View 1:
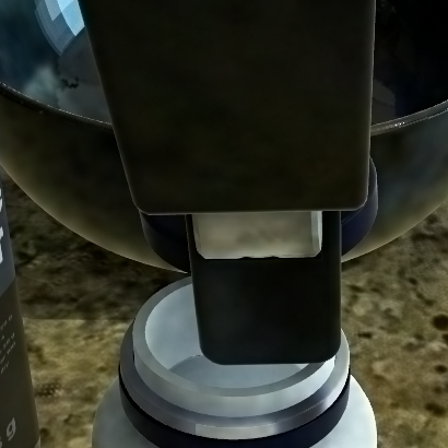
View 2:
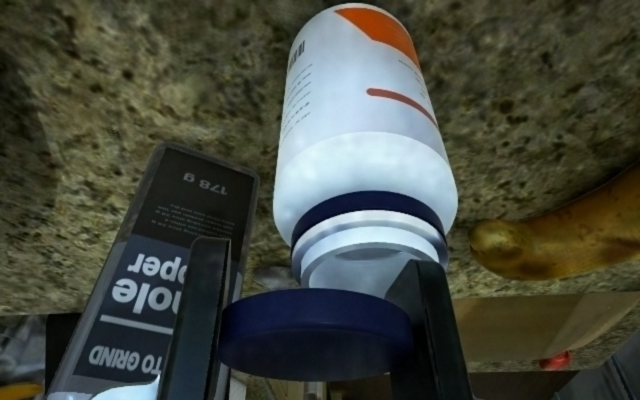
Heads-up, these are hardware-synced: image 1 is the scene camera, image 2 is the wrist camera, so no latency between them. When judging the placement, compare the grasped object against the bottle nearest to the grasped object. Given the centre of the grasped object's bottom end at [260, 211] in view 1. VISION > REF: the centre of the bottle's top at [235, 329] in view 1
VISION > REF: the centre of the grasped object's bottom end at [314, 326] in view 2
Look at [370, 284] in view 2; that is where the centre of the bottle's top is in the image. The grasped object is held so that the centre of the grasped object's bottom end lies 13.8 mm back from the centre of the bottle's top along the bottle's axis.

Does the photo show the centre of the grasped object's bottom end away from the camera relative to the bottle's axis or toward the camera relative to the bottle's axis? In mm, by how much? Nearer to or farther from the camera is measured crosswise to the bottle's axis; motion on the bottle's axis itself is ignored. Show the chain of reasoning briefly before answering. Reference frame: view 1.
View 1: leading end at [260, 211], bottle at [235, 329]
View 2: leading end at [314, 326], bottle at [370, 284]
Let g be the gap along the axis, d the offset away from view 1's camera, and s the offset to the right in view 1
s ≈ 4.0 mm
In view 1 it looks 19.4 mm out along the axis: 0.78 g + 0.62 d - 0.01 s = 19.4
In view 2 it looks -12.1 mm across the axis (right is positive): -0.96 d + 0.29 s = -12.1
Solving: g = 13.9 mm, d = 13.8 mm
Final answer: Away, 13.8 mm
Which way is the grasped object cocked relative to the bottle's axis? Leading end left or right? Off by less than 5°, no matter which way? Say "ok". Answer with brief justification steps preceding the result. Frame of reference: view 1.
Leading end at [260, 211]
10 mm back along its center line: [253, 158]
If it were straight, that would be at [261, 157]
The difference has a component of 7.4 px left
At about 6.33 px/mm, that's 7.4 / 6.33 = 1.2 mm
Its tail end leans asin(1.2 / 10) = 7° that way, so its leading end points right
Final answer: Right
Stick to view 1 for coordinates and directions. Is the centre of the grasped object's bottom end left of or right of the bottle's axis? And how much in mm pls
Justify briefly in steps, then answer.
Leading end at [260, 211], bottle at [235, 329]
Gap along the axis ≈ 13.8 mm
Pushed straight on, it lands at [259, 279]
Its miss has a component of 24.2 px right
Scale that way ≈ 6.0 px/mm
Offset = 24.2 / 6.0 = 4.0 mm
Final answer: Right, 4.0 mm
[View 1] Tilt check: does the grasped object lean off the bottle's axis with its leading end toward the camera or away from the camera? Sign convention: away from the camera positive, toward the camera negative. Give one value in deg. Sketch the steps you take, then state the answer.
If it were straight, the grasped object would be seen about 57° from end-on
It's seen about 56° from end-on
Its tail end leans 57 - 56 = 1° toward the camera, so its leading end points away from the camera
Final answer: 1
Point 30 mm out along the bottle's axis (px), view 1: [234, 168]
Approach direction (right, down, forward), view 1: [-0.05, 0.75, 0.66]
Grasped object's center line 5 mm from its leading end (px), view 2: [313, 351]
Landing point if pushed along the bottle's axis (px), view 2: [315, 269]
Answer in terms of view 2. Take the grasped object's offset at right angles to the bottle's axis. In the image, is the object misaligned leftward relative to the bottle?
Yes
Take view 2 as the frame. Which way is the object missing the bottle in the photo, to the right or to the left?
It's missing it to the left.
